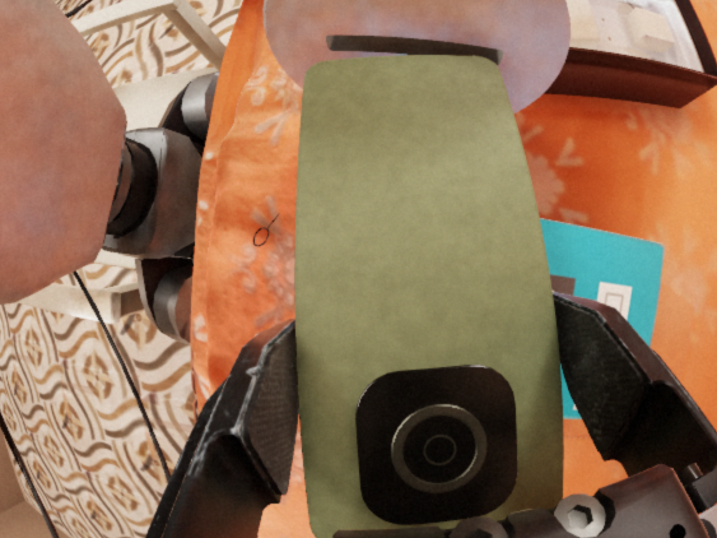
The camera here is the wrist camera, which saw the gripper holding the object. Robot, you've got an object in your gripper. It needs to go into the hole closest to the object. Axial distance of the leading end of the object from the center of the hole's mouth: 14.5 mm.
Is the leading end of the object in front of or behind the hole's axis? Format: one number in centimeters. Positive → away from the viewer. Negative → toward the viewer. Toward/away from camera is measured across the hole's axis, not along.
-0.4
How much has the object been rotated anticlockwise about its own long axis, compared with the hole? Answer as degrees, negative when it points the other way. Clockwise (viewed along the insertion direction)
-1
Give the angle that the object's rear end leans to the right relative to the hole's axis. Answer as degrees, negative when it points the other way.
10
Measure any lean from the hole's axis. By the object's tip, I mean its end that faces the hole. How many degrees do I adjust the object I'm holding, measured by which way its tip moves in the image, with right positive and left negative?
10°
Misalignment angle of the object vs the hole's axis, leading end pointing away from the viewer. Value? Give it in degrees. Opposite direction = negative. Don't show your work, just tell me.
1
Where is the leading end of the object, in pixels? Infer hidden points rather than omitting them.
[401, 61]
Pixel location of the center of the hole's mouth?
[414, 46]
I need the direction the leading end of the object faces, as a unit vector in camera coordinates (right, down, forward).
[-0.06, -0.96, 0.28]
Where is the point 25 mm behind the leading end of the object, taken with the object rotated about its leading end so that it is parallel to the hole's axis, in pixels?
[394, 110]
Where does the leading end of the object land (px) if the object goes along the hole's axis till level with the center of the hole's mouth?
[405, 37]
